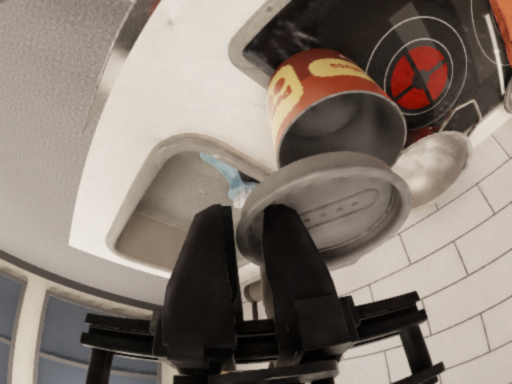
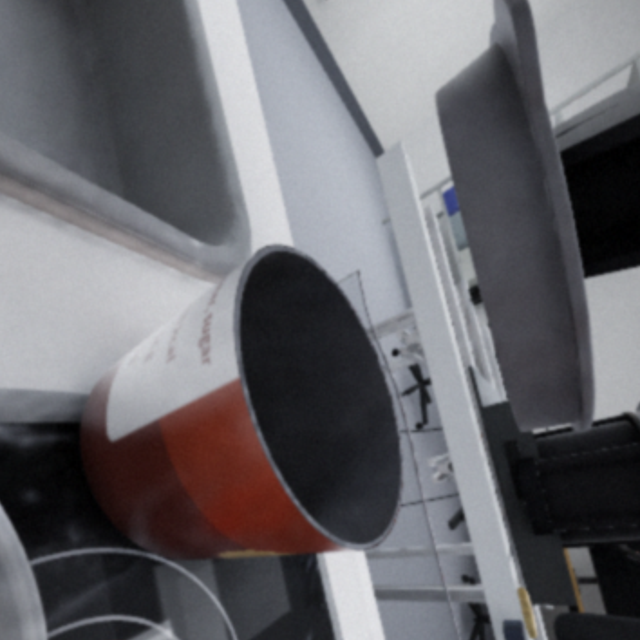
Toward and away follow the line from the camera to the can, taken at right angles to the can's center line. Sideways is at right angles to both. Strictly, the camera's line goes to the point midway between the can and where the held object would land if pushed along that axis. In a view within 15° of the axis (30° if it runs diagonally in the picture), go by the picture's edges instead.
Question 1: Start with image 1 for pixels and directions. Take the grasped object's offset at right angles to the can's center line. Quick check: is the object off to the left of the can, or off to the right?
It's off to the left.
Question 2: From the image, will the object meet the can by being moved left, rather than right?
No
